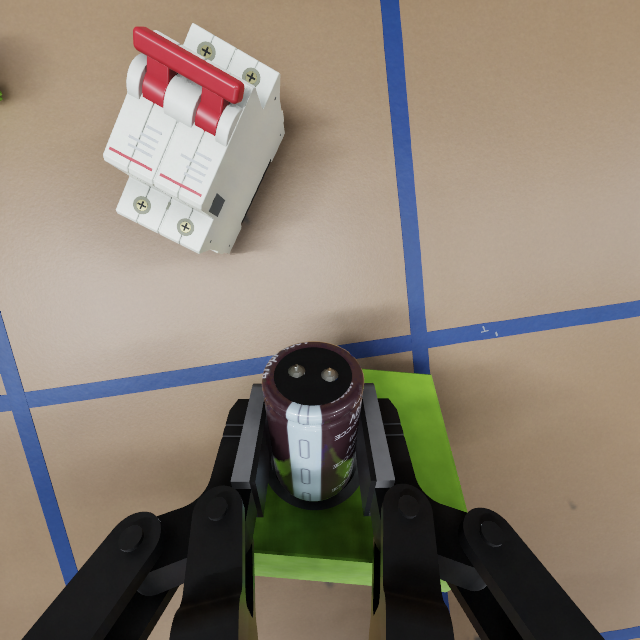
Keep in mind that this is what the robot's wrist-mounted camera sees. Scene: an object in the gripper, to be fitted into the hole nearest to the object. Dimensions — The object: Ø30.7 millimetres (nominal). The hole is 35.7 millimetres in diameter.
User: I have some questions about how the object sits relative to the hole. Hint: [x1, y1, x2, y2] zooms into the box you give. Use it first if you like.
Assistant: [220, 340, 490, 610]
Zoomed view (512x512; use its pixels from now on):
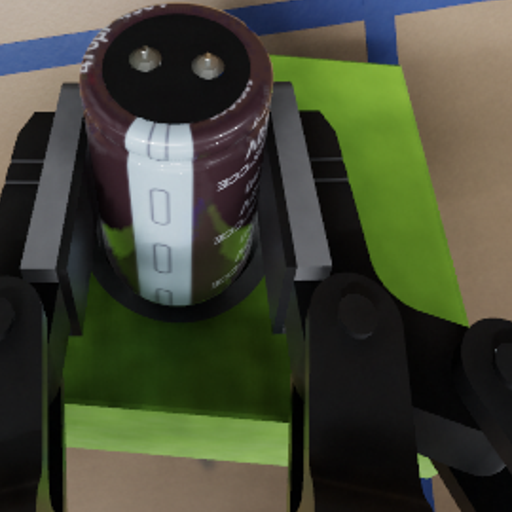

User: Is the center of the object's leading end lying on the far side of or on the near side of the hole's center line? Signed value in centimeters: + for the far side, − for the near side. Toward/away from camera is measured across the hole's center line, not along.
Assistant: -0.5

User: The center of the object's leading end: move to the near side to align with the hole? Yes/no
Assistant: no

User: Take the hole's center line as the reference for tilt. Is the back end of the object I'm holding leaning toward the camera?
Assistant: No.

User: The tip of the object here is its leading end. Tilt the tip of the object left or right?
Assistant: Left

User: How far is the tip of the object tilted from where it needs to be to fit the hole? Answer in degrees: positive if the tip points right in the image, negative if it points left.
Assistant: +4°

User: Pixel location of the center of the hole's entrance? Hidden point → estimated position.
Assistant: (179, 212)

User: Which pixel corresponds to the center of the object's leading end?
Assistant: (178, 230)

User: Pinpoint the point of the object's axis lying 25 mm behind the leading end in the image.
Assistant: (177, 158)

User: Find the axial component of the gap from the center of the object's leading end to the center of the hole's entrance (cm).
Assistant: 0.2

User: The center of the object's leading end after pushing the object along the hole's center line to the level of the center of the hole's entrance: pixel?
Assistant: (178, 234)
